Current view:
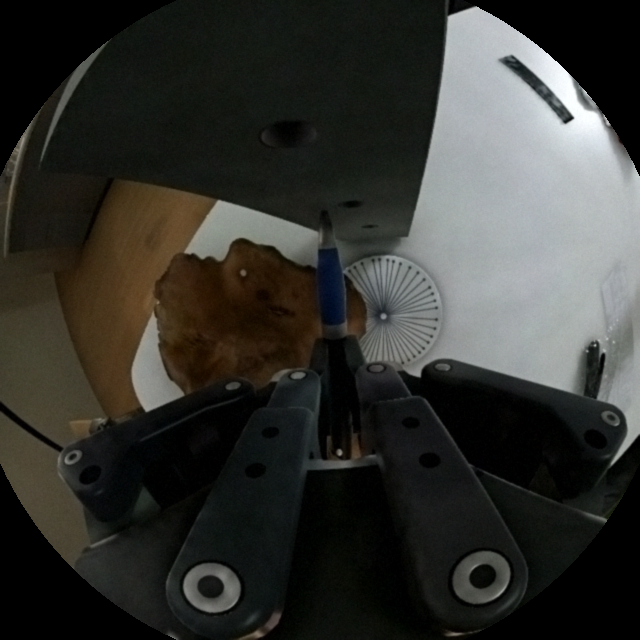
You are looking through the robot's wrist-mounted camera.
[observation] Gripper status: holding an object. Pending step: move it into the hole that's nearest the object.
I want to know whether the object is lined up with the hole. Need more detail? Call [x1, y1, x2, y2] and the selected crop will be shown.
[230, 150, 370, 290]
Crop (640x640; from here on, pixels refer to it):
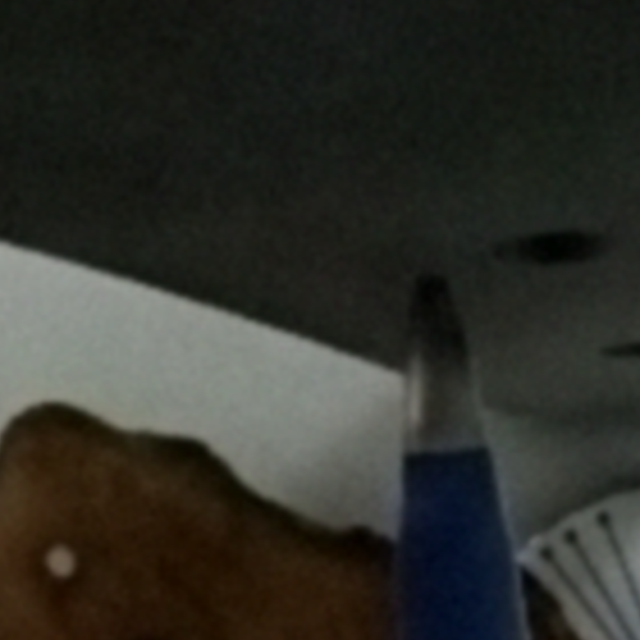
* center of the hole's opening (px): (558, 248)
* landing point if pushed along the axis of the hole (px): (429, 261)
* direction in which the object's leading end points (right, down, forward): [-0.09, -0.94, -0.32]
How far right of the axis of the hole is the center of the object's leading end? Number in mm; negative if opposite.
-11
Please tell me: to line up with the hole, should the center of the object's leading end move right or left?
right
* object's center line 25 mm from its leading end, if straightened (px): (452, 567)
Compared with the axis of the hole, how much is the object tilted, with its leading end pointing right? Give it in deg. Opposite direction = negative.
0
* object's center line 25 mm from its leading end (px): (456, 564)
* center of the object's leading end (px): (430, 277)
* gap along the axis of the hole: 1 mm
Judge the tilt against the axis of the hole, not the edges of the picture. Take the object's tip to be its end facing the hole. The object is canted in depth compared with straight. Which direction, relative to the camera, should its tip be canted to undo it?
Away from the camera
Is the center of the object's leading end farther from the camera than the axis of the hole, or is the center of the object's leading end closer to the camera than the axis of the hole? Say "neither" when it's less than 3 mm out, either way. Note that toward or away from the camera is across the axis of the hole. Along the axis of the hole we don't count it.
neither
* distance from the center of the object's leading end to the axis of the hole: 11 mm
